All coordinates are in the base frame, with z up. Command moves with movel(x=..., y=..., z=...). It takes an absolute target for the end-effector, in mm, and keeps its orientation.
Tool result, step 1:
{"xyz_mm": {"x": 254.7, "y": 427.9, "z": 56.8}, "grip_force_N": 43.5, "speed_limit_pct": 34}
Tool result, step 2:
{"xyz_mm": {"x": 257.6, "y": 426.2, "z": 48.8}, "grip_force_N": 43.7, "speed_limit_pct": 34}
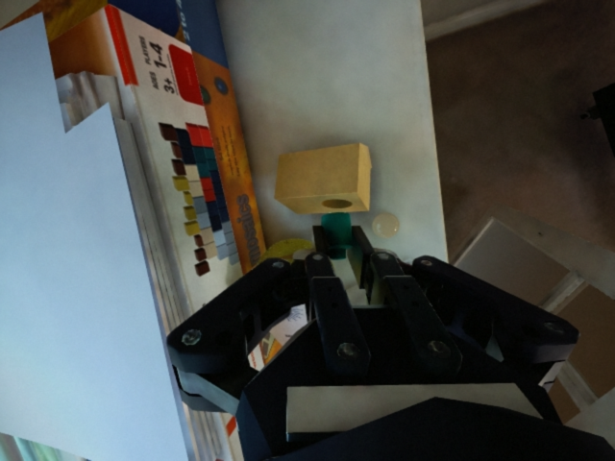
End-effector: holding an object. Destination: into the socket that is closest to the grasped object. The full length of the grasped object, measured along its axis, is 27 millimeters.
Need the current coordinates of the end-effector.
{"x": 257.6, "y": 426.2, "z": 48.8}
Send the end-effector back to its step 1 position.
movel(x=254.7, y=427.9, z=56.8)
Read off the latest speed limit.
34%
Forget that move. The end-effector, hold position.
movel(x=257.6, y=426.2, z=48.8)
